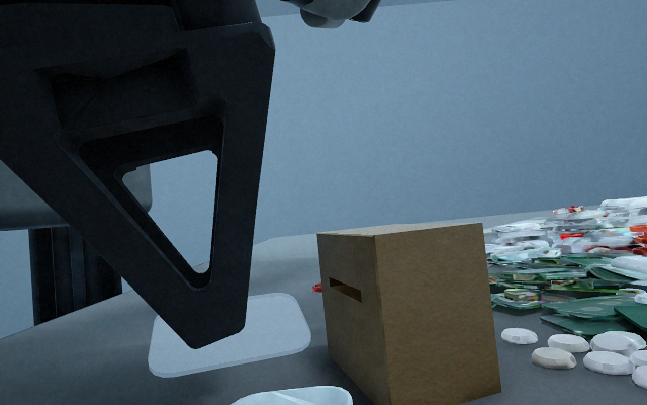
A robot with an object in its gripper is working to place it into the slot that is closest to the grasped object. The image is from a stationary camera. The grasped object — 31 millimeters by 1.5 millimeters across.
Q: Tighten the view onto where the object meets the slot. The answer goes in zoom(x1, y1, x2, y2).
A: zoom(90, 5, 490, 405)
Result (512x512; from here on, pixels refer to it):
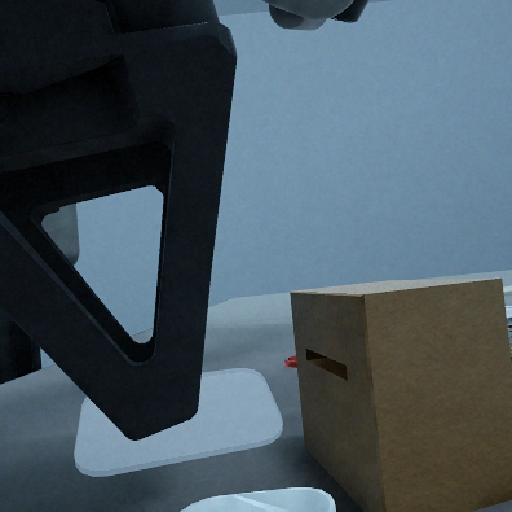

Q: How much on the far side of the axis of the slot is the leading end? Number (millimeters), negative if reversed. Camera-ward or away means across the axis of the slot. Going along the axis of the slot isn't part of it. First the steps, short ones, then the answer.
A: Leading end at (272, 398), slot at (324, 362)
Gap along the axis ≈ 16.9 mm
Pushed straight in, it lands at (332, 388)
Its miss has a component of 3.5 px to the near side
Scale that way ≈ 1.15 px/mm
Offset = 3.5 / 1.15 = 3.0 mm
So: -3.0

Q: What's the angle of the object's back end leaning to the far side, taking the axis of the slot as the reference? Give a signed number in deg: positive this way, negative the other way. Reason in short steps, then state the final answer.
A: If it were straight, the object would be seen about 78° from end-on
It's seen about 77° from end-on
Its back end leans 78 - 77 = 1° to the near side, so its leading end points to the far side
So: -1

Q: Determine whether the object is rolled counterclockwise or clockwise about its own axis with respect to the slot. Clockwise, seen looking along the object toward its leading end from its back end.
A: clockwise

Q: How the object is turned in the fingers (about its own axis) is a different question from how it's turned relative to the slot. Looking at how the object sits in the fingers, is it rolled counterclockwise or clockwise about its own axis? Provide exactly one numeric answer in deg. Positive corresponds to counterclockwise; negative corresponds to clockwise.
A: -22

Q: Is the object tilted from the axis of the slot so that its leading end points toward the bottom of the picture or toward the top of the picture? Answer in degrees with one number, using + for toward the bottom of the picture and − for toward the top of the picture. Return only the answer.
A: 1

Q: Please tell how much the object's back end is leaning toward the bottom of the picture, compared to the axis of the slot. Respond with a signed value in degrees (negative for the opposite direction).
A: -1
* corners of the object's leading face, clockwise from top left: (261, 370), (286, 427), (286, 432), (261, 374)
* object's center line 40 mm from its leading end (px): (110, 424)
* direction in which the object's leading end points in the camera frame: [0.95, -0.06, 0.31]
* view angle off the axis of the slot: 71°
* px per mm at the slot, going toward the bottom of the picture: 3.6
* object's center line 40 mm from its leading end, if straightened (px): (111, 427)
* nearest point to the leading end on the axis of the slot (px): (266, 371)
